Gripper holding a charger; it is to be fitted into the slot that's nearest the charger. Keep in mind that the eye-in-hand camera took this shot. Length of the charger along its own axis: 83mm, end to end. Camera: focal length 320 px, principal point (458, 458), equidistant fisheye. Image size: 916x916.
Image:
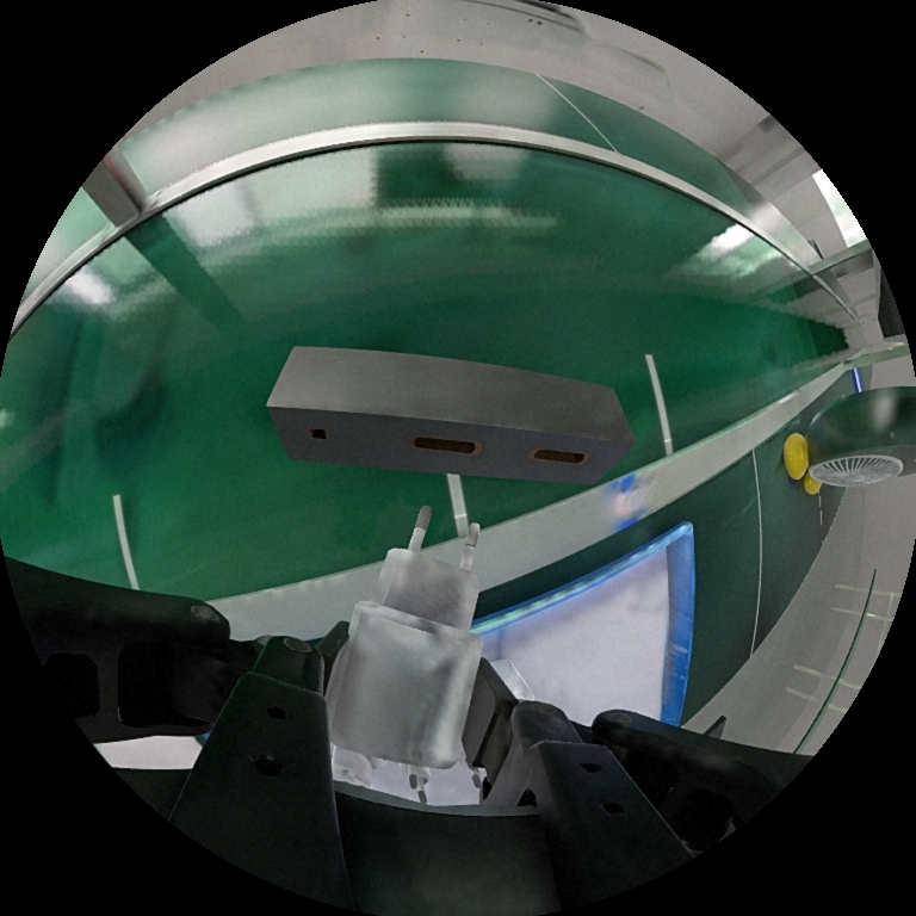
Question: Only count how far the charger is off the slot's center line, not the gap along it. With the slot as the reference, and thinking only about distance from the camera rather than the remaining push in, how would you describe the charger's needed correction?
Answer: Further from the camera
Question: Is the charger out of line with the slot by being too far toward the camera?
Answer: Yes
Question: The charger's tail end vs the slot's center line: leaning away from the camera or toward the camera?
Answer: toward
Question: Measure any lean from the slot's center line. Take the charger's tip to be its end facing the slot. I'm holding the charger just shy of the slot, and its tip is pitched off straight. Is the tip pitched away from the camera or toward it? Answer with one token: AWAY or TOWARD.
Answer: AWAY
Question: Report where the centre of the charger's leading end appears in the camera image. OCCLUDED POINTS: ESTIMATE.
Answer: (452, 515)
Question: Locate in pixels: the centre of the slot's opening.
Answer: (444, 445)
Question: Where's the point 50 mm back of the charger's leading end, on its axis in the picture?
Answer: (411, 654)
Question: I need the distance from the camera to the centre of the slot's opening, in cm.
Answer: 13.7 cm
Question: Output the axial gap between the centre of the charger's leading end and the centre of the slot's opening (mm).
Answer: 35 mm
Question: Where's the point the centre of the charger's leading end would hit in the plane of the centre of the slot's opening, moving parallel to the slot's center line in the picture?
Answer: (451, 436)
